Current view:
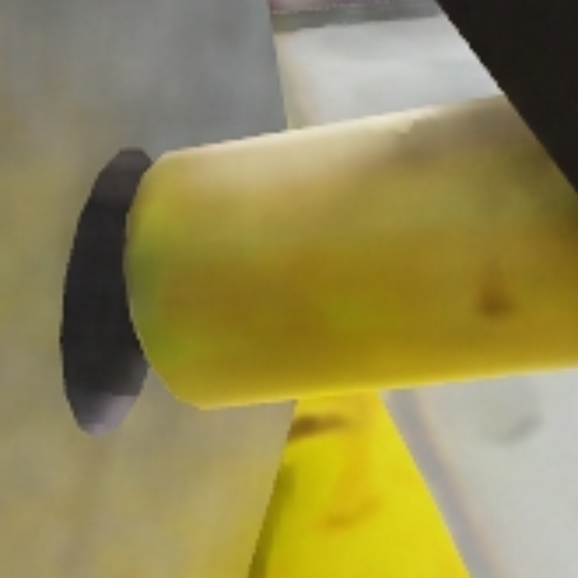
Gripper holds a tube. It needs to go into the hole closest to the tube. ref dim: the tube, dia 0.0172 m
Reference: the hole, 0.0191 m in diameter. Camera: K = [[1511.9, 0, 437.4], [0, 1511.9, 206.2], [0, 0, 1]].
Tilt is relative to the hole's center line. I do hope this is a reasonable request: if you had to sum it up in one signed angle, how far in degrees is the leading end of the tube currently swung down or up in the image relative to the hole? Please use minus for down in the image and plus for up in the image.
-13°
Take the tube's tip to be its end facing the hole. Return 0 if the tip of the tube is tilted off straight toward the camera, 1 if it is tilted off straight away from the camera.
1
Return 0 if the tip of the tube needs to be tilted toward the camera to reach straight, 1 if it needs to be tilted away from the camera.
0
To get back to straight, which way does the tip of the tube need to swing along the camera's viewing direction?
Toward the camera
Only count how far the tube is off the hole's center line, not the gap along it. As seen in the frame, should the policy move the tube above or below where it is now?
Below
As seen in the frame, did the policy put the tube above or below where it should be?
Above
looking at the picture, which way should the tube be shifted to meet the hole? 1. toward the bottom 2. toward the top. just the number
1
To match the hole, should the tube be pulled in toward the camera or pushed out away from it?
Pulled in
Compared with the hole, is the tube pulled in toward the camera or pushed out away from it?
Pushed out
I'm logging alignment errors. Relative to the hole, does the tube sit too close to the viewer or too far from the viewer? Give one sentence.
It sits too far from the viewer.
